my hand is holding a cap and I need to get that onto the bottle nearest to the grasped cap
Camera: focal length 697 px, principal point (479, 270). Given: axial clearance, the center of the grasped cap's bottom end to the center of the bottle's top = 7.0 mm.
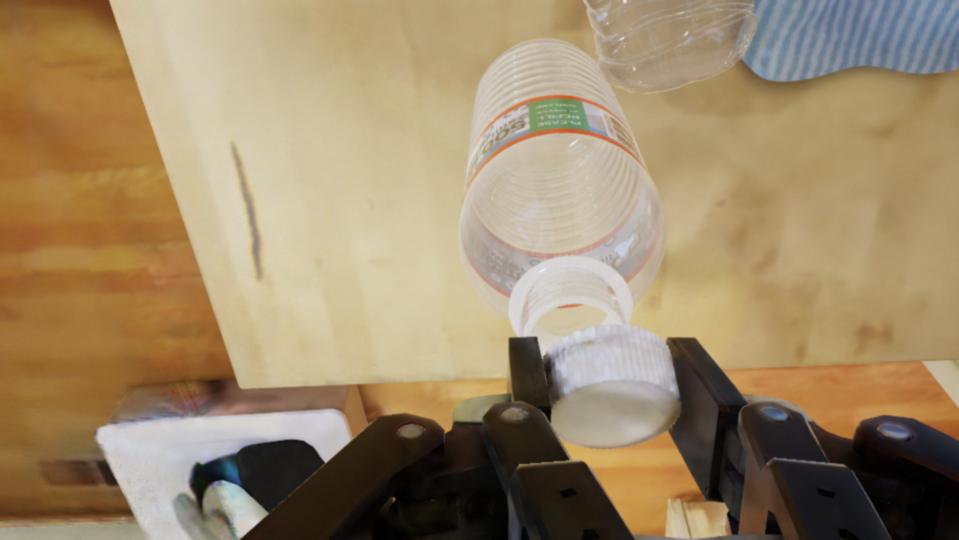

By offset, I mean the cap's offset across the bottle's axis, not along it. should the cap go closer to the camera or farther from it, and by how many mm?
closer to the camera, 2.1 mm
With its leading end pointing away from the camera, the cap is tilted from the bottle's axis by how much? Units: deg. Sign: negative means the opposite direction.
-16
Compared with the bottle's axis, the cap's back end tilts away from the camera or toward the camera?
away
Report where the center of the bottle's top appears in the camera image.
(574, 341)
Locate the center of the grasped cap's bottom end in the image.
(604, 363)
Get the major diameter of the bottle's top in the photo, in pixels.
104 px
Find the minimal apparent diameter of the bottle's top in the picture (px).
82 px
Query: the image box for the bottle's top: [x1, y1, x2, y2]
[522, 298, 626, 381]
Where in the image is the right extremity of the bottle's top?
(626, 334)
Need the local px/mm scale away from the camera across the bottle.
3.3
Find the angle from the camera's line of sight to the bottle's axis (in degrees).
37 deg
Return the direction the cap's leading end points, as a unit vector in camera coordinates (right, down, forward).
[-0.01, -0.73, 0.69]
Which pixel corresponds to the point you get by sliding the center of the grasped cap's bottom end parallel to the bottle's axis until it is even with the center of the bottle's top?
(601, 345)
